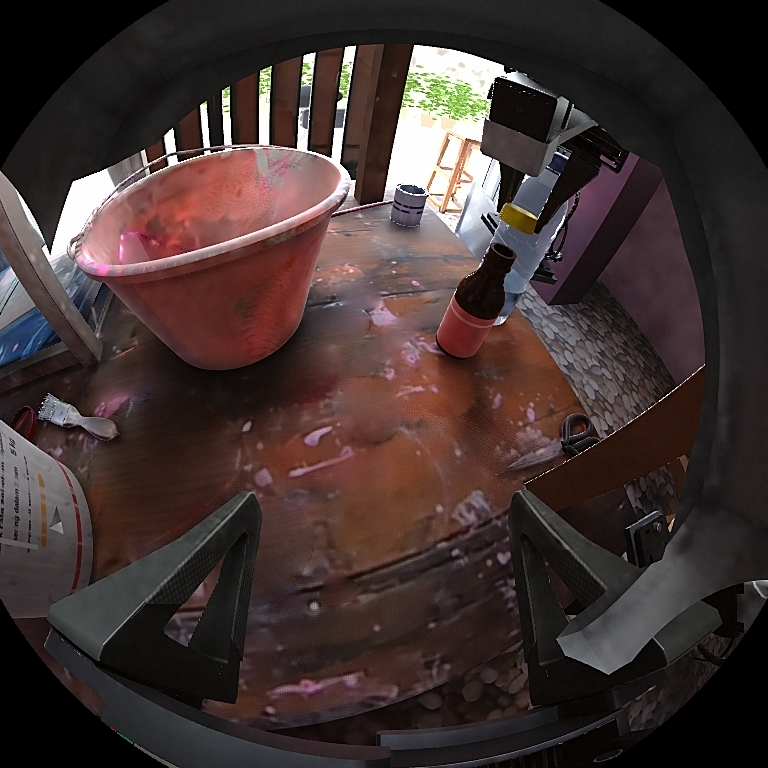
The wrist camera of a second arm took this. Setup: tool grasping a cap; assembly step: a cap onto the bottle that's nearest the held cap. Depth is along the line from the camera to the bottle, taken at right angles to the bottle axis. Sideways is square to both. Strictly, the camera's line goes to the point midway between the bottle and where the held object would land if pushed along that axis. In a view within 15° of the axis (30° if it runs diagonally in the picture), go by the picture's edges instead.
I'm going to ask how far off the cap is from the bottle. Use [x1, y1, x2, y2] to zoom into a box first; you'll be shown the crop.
[460, 180, 560, 280]
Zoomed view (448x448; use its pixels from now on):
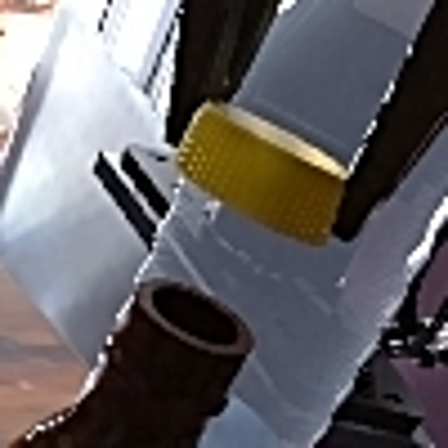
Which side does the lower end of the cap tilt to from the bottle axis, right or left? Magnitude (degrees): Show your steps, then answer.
Lower end at [249, 202]
10 mm back along its center line: [272, 156]
If it were straight, that would be at [270, 158]
The difference has a component of 1.1 px right
At about 5.65 px/mm, that's 1.1 / 5.65 = 0.2 mm
Its top leans asin(0.2 / 10) = 1° that way, so its lower end points left
So: Left, 1 degree
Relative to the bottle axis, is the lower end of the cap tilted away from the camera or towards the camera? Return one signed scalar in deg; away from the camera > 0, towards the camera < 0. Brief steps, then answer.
If it were straight, the cap would be seen about 71° from end-on
It's seen about 81° from end-on
Its top leans 81 - 71 = 10° away from the camera, so its lower end points towards the camera
So: -10
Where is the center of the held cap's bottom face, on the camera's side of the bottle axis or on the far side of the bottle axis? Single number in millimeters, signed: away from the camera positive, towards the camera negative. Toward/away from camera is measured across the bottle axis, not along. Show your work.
Lower end at [249, 202], bottle at [195, 315]
Gap along the axis ≈ 27.5 mm
Pushed straight on, it lands at [192, 319]
Its miss has a component of 4.3 px towards the camera
Scale that way ≈ 2.06 px/mm
Offset = 4.3 / 2.06 = 2.1 mm
So: -2.1
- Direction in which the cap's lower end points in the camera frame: [-0.26, 0.63, 0.73]
